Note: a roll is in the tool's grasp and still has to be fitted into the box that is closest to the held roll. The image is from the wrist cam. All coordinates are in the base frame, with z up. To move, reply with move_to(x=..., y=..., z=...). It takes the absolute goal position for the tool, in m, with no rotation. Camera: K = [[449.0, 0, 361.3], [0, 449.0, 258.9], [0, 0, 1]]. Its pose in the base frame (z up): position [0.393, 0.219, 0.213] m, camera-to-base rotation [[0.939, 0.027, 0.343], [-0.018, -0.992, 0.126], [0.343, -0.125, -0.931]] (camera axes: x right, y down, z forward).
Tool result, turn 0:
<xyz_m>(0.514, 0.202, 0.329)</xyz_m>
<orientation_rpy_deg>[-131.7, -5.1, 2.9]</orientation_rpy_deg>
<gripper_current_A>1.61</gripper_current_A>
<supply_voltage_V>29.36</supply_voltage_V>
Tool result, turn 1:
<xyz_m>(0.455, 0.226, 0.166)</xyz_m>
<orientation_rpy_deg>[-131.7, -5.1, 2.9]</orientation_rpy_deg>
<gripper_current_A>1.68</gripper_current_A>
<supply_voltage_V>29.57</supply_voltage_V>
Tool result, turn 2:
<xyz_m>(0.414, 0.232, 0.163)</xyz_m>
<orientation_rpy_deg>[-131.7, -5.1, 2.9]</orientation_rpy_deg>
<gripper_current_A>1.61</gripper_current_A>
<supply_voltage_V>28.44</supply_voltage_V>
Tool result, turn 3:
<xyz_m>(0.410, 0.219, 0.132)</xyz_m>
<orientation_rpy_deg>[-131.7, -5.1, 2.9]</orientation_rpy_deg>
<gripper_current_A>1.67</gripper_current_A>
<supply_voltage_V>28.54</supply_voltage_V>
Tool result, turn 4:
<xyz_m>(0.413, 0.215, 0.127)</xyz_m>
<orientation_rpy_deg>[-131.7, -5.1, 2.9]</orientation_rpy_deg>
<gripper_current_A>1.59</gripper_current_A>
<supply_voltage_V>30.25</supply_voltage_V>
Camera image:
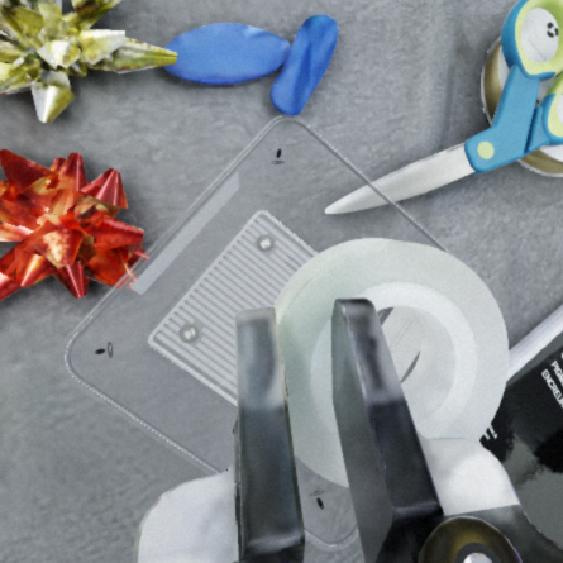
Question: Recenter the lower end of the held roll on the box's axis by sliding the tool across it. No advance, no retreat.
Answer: move_to(x=0.406, y=0.220, z=0.127)
